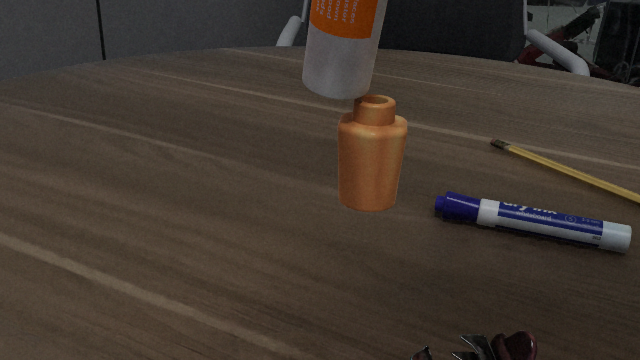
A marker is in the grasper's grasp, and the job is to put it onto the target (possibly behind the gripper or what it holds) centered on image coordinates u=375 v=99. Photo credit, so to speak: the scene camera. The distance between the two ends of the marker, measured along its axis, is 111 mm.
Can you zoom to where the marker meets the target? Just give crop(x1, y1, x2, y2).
crop(280, 0, 450, 170)
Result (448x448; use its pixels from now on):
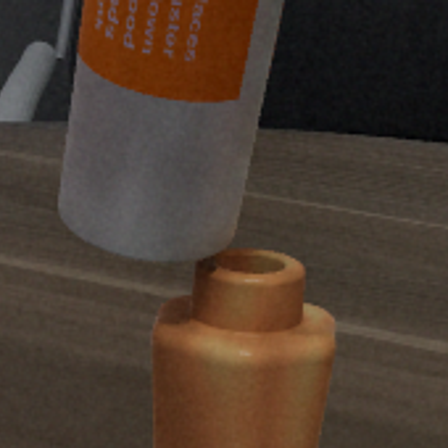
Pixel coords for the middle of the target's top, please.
(250, 262)
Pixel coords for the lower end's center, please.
(146, 218)
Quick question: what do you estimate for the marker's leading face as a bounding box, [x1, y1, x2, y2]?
[57, 176, 234, 264]
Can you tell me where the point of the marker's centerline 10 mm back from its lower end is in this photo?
(162, 124)
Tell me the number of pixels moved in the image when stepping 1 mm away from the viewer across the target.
3.0
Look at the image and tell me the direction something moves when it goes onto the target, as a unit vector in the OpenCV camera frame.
[-0.04, 0.91, 0.42]
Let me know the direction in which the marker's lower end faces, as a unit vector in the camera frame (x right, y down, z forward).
[-0.14, 0.79, 0.60]
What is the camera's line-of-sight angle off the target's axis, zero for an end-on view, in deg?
73°
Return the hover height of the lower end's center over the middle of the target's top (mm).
3.5 mm
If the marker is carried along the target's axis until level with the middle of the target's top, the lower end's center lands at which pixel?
(144, 252)
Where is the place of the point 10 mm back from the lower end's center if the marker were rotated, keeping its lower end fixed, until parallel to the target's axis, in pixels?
(151, 116)
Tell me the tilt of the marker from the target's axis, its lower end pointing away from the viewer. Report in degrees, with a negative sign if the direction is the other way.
12
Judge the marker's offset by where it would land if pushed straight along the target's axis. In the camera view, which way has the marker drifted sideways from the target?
To the left
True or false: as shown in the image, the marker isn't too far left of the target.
False
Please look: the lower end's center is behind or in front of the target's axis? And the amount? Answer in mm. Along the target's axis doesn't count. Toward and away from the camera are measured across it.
behind, 1.0 mm
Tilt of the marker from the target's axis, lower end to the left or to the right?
left
